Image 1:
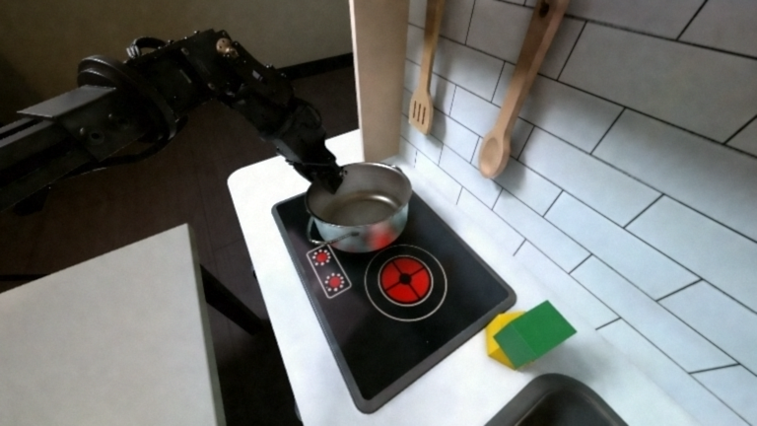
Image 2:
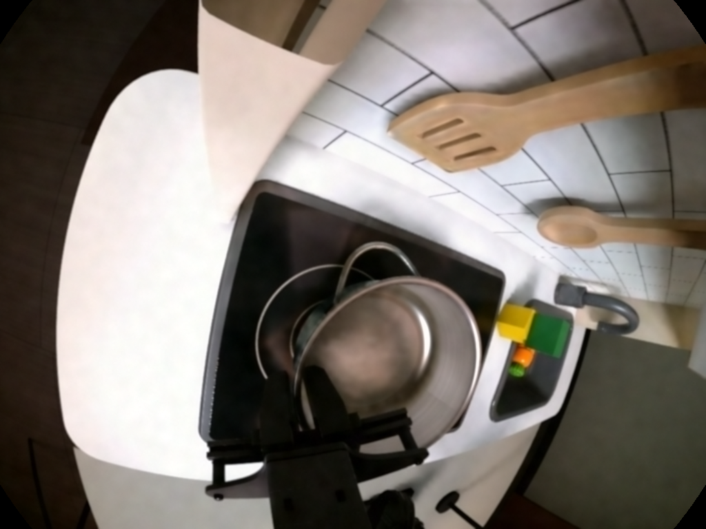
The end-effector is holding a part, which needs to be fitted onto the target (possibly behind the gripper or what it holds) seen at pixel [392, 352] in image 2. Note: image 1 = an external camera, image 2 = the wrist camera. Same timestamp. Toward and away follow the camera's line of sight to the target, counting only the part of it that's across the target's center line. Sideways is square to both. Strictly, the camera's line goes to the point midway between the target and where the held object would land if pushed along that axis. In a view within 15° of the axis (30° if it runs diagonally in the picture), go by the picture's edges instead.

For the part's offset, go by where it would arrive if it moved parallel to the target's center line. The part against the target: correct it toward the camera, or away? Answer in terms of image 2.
away
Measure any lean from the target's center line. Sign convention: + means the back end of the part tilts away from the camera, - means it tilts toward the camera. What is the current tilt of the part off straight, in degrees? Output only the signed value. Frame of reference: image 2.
-8
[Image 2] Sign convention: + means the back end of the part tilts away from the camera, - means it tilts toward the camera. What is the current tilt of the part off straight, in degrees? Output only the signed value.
-8
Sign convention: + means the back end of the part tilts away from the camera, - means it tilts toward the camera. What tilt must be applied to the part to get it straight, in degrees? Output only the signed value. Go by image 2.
+8
